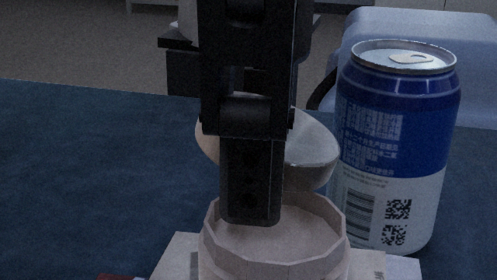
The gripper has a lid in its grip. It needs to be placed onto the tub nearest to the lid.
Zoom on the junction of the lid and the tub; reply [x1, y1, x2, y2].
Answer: [130, 20, 390, 280]
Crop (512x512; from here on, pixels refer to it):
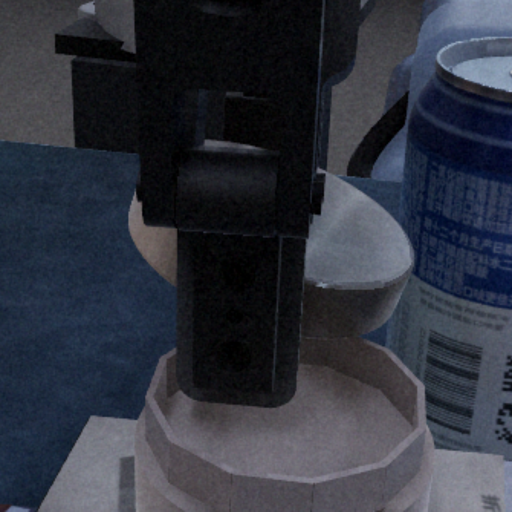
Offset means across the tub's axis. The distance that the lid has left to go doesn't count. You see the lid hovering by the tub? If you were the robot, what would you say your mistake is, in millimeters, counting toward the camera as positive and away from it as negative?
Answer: -33 mm
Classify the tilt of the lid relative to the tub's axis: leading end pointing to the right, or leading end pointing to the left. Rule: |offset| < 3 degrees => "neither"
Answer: left
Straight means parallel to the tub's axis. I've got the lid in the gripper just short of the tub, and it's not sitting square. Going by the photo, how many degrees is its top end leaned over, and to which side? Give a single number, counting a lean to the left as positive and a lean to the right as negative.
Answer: -17°
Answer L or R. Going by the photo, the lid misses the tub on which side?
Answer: L
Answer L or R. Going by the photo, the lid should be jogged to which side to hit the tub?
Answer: R
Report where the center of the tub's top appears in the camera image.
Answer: [287, 390]
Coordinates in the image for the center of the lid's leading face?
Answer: [262, 257]
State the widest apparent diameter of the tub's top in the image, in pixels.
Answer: 281
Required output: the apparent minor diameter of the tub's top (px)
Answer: 159
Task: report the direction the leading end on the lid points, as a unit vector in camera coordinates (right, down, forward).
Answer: [-0.31, 0.85, 0.44]
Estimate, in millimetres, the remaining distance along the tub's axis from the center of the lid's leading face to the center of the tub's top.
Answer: 10 mm
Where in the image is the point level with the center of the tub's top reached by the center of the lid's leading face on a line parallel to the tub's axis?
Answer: [260, 300]
